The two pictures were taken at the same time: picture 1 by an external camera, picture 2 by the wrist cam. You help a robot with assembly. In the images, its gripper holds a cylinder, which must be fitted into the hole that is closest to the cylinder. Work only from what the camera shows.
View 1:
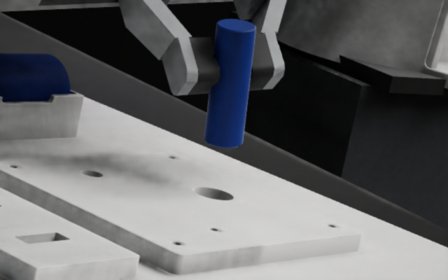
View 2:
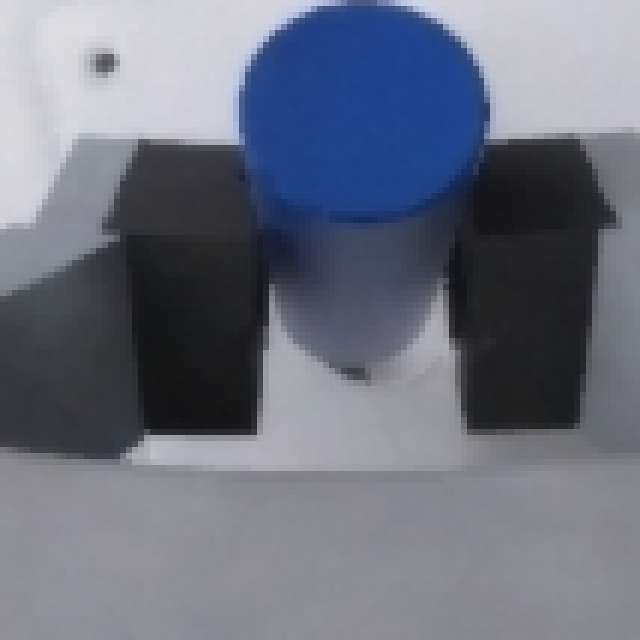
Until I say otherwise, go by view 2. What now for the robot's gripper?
Swing the cylinder's tail end 9 deg left and 5 deg down in the image, pivoting on its leading end. Then guide it straight in.
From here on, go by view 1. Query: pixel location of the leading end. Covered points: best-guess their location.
(223, 141)
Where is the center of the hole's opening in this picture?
(213, 193)
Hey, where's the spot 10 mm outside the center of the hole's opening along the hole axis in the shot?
(218, 169)
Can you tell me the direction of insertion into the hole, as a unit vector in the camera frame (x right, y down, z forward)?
[-0.20, 0.95, 0.22]
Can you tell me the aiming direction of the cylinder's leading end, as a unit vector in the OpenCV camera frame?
[-0.10, 0.93, 0.36]
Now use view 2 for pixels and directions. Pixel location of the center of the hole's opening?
(379, 317)
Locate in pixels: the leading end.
(353, 294)
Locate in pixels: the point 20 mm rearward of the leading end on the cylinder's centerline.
(356, 238)
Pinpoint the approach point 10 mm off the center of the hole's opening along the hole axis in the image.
(368, 306)
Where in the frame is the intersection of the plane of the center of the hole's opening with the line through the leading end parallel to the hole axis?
(380, 321)
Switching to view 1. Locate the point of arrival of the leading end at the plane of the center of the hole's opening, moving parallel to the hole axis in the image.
(212, 193)
